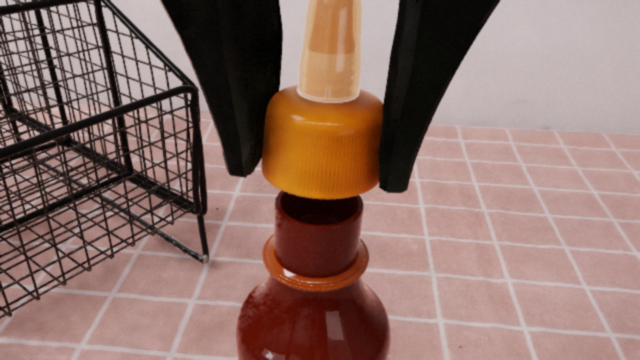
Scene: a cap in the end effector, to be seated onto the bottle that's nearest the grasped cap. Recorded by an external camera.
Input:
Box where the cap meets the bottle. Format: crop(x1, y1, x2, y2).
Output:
crop(130, 0, 470, 340)
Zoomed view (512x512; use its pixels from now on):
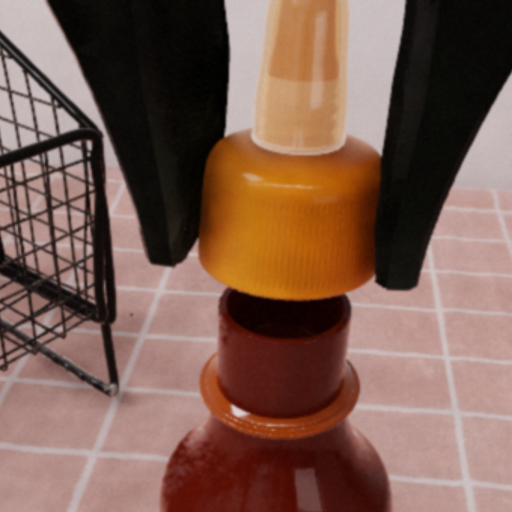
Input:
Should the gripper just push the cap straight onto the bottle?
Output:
Not yet. Swing the cap's top 4 degrees toward the viewer, pivoting on its lower end. Then guide it straight on.
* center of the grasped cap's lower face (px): (288, 257)
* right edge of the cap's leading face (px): (379, 261)
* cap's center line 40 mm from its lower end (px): (302, 26)
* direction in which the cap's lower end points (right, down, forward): [-0.05, 0.89, 0.46]
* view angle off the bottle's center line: 57 degrees
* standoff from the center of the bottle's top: 10.0 mm
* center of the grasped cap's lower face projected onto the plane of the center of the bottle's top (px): (286, 303)
